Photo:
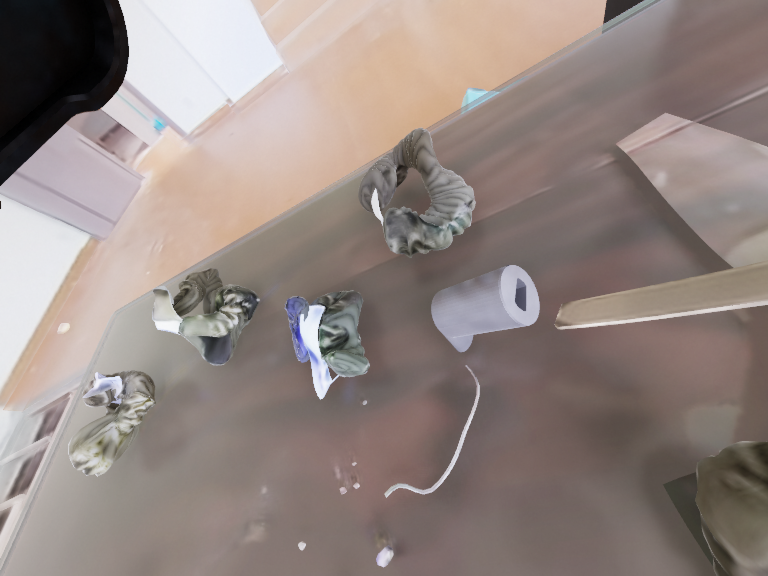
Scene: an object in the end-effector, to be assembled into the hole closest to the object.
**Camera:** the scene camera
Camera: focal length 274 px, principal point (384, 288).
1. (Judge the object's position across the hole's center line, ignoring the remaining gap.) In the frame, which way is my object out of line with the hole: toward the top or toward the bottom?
bottom

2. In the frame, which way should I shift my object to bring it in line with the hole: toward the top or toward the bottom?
top

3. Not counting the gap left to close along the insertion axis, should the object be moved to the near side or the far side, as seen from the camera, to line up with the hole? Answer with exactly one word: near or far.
far

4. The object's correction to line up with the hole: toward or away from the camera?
Away
